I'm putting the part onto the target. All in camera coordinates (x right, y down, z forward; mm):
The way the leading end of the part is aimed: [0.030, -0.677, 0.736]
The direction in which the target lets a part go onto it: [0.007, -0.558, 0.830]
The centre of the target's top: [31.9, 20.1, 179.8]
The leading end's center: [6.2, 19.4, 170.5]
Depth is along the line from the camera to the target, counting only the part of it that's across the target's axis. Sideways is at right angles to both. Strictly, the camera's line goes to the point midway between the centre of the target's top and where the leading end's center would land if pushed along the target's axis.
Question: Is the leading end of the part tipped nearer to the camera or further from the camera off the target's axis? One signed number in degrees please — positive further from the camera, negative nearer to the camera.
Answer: -8.4
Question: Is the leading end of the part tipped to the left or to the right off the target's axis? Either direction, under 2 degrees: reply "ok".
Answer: right
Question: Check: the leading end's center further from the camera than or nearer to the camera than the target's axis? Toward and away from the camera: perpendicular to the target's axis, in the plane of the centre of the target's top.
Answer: nearer
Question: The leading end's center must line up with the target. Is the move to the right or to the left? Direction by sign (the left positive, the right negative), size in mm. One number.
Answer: -24.4
